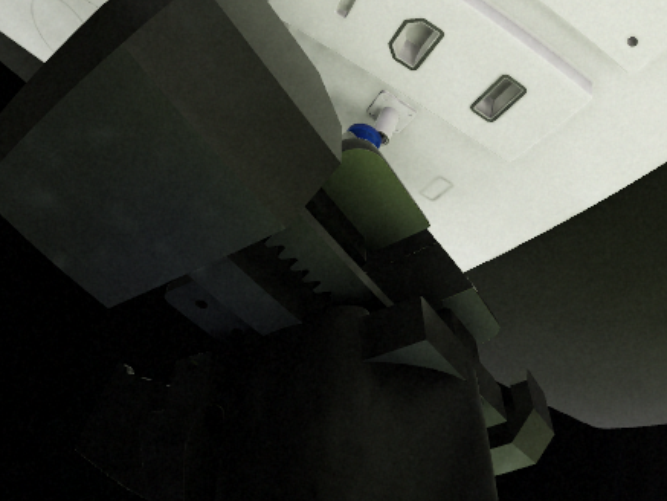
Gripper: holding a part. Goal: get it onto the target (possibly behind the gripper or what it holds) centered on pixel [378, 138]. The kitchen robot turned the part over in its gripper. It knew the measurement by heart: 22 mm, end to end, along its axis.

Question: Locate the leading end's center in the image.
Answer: (364, 136)
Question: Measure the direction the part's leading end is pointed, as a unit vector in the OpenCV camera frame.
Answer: [0.32, -0.68, 0.66]
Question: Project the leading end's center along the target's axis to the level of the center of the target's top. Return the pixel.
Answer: (369, 126)
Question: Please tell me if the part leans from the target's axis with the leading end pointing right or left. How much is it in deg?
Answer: 1° left
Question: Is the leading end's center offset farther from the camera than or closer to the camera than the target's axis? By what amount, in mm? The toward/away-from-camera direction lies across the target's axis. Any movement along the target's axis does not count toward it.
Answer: 4.5 mm closer
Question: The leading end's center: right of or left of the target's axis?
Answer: left
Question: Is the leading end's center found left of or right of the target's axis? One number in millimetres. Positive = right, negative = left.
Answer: -5.6
